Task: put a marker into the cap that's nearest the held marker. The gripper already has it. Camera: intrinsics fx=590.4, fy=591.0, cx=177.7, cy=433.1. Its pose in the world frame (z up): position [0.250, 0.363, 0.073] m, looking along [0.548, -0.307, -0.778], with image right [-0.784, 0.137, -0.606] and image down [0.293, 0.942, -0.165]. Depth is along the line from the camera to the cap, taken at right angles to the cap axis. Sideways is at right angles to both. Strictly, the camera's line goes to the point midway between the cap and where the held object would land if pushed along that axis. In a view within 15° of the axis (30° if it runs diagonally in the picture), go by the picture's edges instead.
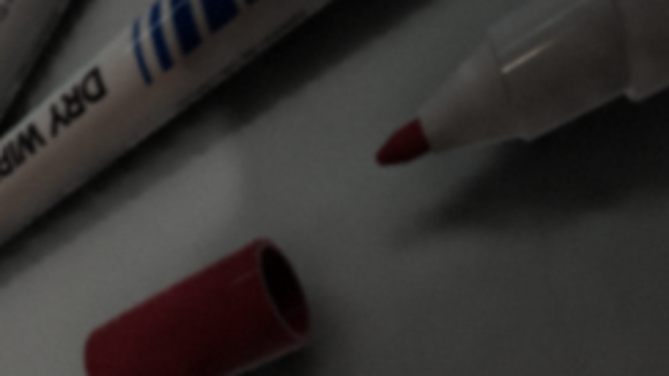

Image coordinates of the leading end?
[376, 161]
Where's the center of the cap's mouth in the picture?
[285, 290]
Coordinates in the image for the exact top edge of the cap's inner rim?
[265, 246]
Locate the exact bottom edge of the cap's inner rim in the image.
[305, 332]
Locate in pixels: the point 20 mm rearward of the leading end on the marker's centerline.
[568, 52]
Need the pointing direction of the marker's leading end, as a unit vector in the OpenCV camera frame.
[-0.76, 0.27, 0.58]
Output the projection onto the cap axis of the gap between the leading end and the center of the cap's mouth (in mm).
15.1 mm
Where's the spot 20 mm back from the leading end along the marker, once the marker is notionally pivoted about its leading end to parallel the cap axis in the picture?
[567, 53]
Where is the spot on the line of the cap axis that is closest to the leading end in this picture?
[400, 235]
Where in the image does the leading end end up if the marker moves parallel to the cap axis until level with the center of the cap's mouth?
[267, 222]
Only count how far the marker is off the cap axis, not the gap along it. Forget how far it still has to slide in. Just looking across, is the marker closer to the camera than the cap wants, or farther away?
farther away
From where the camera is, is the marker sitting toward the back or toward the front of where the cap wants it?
back
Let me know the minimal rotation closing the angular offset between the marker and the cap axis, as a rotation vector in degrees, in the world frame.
[0, -2, 1]
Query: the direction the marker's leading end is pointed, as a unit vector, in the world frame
[1.00, -0.03, -0.04]
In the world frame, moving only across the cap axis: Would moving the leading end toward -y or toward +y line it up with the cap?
+y
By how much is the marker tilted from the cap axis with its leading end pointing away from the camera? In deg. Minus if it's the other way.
3
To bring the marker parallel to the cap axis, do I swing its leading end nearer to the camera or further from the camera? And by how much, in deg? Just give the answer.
nearer, 3°
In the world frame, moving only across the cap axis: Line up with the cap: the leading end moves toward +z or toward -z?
-z
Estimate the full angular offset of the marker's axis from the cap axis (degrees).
3°
